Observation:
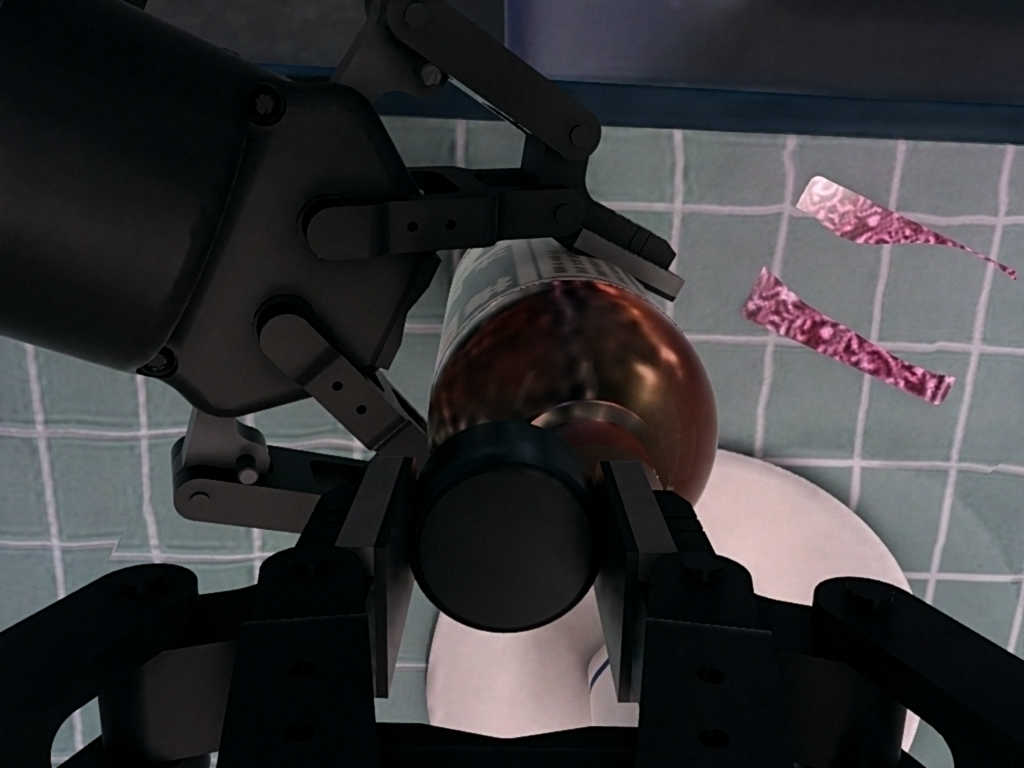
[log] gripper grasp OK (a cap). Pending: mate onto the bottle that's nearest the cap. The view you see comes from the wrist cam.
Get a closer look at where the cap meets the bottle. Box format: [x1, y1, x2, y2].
[270, 280, 740, 750]
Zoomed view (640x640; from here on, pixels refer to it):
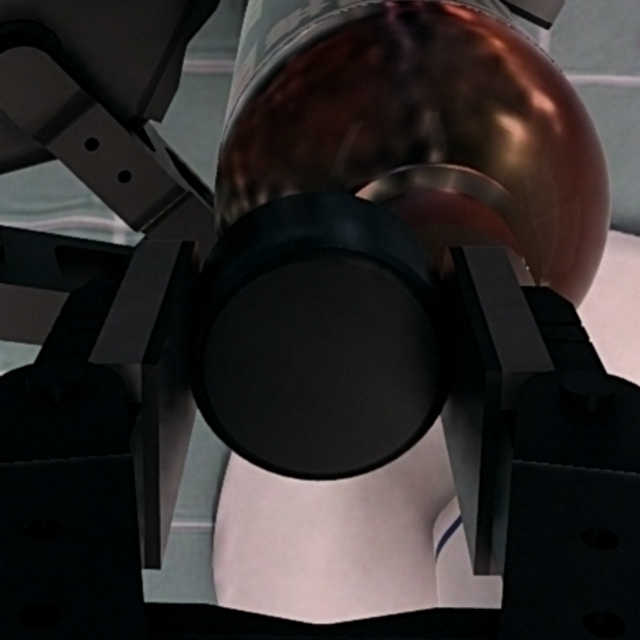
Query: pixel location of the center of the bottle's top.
x=441, y=316
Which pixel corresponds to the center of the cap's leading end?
x=320, y=307
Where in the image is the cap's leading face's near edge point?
x=299, y=191
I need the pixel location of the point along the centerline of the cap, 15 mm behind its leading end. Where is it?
x=320, y=363
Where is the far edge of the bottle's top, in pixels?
x=454, y=404
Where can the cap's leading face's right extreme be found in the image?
x=443, y=288
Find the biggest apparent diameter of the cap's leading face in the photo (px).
249 px
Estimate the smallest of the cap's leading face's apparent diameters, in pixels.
227 px
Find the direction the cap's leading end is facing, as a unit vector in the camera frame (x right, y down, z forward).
[-0.01, -0.30, 0.96]
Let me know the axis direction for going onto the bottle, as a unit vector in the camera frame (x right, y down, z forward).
[-0.03, -0.28, 0.96]
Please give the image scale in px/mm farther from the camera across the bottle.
7.2
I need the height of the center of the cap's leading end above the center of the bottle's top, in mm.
4 mm
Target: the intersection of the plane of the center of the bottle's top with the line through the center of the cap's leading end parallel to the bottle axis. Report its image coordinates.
x=319, y=294
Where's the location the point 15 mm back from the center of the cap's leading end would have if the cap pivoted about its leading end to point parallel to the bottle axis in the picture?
x=322, y=361
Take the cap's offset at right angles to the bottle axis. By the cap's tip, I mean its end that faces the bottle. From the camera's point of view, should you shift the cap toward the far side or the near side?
The far side
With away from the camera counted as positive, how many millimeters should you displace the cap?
6 mm
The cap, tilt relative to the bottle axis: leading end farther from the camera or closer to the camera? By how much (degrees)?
Closer, 0.9°
